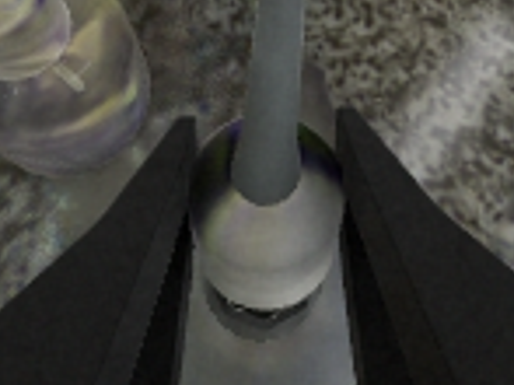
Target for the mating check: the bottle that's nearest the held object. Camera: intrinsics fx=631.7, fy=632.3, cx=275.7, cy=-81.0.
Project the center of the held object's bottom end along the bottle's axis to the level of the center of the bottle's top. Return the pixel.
(265, 232)

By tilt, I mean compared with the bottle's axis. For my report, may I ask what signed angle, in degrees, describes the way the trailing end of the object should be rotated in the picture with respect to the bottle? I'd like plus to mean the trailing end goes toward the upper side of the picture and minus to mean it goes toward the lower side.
-14°

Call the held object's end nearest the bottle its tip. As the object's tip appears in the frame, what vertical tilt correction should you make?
Tip tilted up

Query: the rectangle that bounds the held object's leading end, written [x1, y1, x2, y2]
[195, 161, 336, 309]

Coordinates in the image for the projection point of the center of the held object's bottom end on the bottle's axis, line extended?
(263, 261)

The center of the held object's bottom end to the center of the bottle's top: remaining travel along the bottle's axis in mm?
Can't tell exactly when looking along the axis: probably 0 to 11 mm. A look from the side would help.

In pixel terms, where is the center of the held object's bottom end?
(266, 229)

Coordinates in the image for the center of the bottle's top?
(263, 263)

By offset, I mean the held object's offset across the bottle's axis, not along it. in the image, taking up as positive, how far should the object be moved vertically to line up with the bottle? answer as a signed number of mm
-5.0 mm

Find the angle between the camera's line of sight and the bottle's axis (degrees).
4

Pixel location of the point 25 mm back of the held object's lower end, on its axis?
(266, 165)

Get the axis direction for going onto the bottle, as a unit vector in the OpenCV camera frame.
[-0.03, 0.53, 0.85]

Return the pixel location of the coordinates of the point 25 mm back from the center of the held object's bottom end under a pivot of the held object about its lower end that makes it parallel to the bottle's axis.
(268, 209)

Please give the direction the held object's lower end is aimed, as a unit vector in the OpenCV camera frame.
[-0.01, 0.72, 0.69]
